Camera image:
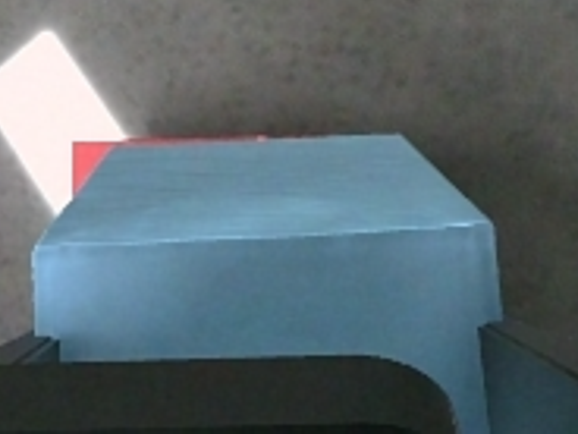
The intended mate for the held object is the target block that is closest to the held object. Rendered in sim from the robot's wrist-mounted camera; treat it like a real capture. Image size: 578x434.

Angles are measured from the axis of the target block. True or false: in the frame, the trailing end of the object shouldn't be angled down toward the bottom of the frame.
True

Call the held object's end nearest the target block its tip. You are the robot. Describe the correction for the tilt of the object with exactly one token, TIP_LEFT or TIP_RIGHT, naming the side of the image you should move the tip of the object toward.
TIP_RIGHT

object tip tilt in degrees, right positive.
-8.7

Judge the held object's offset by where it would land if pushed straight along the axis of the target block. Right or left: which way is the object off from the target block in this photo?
It's off to the right.

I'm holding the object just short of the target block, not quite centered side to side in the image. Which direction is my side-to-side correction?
Leftward.
